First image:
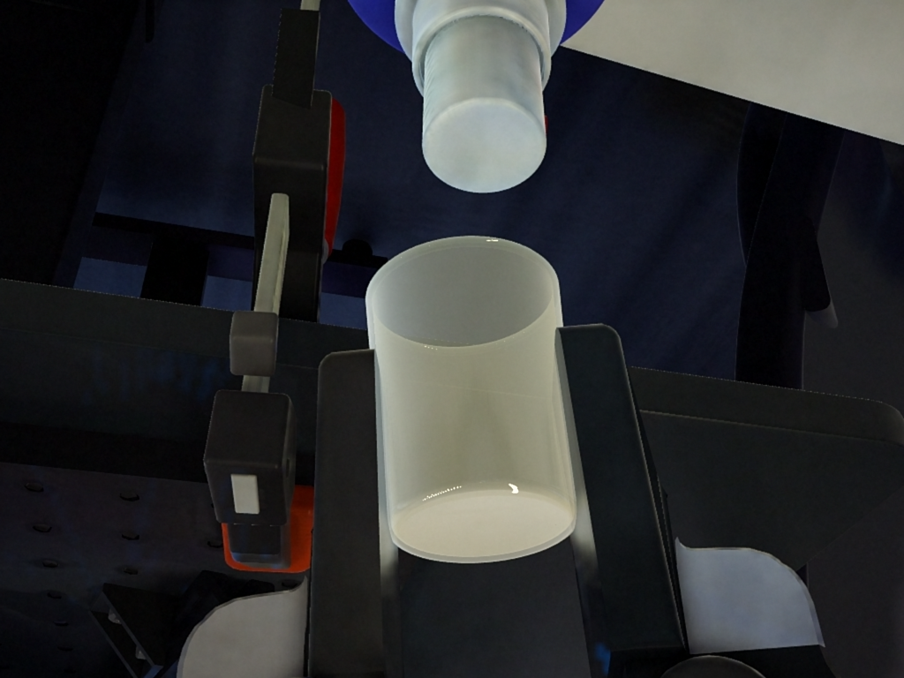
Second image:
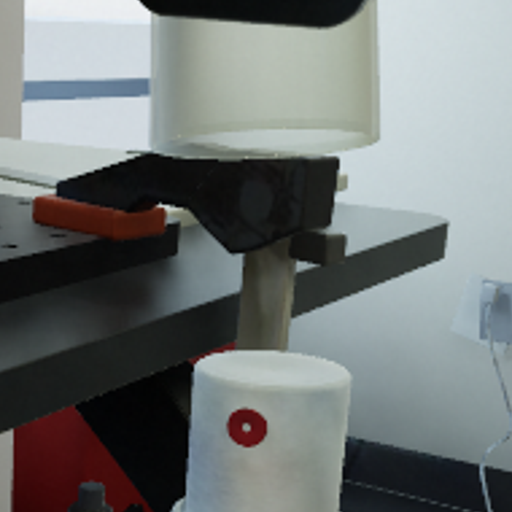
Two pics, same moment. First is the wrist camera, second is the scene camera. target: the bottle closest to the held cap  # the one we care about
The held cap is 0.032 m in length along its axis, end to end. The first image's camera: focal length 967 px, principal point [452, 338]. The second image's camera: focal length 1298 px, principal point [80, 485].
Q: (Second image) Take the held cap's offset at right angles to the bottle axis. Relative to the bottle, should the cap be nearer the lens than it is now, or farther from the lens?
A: Nearer
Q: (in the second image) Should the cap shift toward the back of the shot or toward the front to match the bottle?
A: Toward the front
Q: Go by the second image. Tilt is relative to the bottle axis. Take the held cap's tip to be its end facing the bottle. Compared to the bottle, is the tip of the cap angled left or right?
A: Right.
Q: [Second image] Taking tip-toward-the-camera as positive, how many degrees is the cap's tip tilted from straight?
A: -3 degrees
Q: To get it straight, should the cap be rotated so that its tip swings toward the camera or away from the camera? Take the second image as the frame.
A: Toward the camera
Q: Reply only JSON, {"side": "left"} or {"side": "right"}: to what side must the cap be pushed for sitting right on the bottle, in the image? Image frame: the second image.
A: {"side": "right"}
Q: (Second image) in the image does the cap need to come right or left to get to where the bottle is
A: right
